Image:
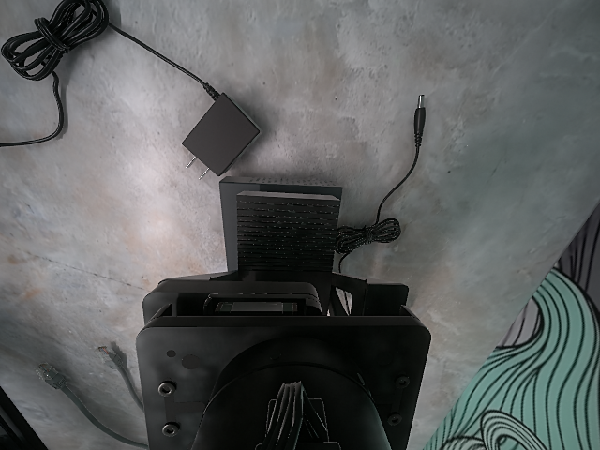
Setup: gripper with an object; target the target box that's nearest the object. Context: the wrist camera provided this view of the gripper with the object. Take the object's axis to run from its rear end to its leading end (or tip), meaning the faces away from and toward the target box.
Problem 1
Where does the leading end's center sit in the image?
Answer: (284, 276)
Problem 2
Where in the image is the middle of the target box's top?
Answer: (280, 266)
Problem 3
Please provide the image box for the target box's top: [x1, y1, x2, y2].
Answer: [218, 181, 343, 326]
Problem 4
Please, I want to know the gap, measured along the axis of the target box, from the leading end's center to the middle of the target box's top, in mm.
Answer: 22.5 mm
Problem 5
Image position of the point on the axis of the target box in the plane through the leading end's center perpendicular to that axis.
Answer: (279, 281)
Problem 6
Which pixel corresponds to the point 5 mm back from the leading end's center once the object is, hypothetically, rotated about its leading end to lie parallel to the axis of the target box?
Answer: (284, 279)
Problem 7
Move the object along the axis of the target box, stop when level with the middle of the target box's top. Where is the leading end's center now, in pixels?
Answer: (284, 261)
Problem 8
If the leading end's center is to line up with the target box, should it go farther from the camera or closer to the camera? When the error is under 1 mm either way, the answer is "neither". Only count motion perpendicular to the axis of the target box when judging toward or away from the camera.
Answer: Farther
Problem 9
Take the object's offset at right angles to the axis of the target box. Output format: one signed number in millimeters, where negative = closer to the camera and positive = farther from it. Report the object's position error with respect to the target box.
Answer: -6.0
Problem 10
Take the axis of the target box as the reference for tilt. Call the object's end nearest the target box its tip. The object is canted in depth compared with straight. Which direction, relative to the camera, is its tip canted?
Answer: Away from the camera
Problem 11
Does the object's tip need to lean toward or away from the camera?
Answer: It needs to lean toward the camera.
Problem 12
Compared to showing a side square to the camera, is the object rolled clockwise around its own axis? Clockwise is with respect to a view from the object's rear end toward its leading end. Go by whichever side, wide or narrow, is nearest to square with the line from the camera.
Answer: Yes
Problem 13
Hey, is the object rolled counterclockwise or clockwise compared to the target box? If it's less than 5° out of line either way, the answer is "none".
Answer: none
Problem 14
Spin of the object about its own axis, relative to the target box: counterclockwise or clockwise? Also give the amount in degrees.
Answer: Clockwise, 1°
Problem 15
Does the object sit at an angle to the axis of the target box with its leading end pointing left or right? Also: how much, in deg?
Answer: Left, 1°
